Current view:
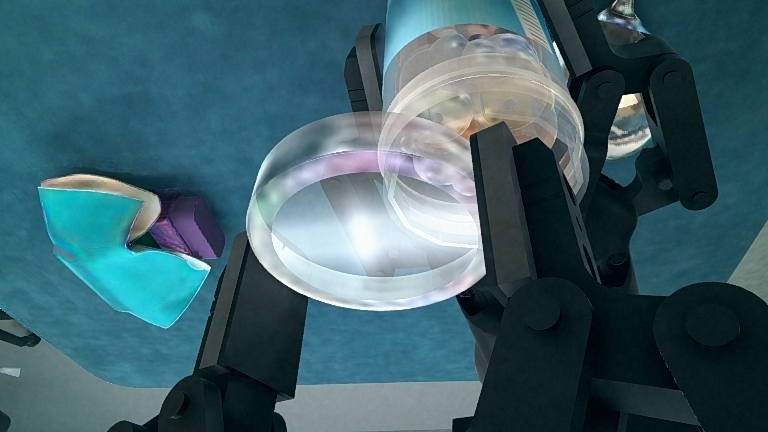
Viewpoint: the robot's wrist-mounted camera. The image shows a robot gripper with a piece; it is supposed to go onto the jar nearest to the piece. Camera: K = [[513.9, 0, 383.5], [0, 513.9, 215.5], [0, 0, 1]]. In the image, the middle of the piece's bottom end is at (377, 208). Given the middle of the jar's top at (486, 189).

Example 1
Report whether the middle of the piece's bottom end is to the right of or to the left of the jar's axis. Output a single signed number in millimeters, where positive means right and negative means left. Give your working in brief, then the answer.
Leading end at (377, 208), jar at (486, 189)
Gap along the axis ≈ 12.9 mm
Pushed straight on, it lands at (379, 169)
Its miss has a component of 105.7 px left
Scale that way ≈ 4.0 px/mm
Offset = 105.7 / 4.0 = 26.4 mm
So: -26.4
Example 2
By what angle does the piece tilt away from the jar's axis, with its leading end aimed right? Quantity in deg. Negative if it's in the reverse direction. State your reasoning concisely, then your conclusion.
Leading end at (377, 208)
10 mm back along its center line: (375, 242)
If it were straight, that would be at (375, 243)
The difference has a component of 0.1 px left
At about 4.56 px/mm, that's 0.1 / 4.56 = 0.0 mm
Its tail end leans asin(0.0 / 10) = 0° that way
So: 0
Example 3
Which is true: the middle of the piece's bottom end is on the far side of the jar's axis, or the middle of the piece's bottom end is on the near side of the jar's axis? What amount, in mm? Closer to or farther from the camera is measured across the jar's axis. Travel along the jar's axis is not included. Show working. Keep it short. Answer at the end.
Leading end at (377, 208), jar at (486, 189)
Gap along the axis ≈ 12.9 mm
Pushed straight on, it lands at (379, 169)
Its miss has a component of 26.1 px to the near side
Scale that way ≈ 2.81 px/mm
Offset = 26.1 / 2.81 = 9.3 mm
So: near side, 9.3 mm
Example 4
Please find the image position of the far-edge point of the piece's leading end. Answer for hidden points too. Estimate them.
(389, 277)
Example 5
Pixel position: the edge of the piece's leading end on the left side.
(260, 214)
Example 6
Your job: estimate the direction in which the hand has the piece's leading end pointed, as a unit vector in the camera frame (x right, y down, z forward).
[0.03, -0.75, 0.66]
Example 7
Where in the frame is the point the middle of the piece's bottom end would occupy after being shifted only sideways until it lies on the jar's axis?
(491, 228)
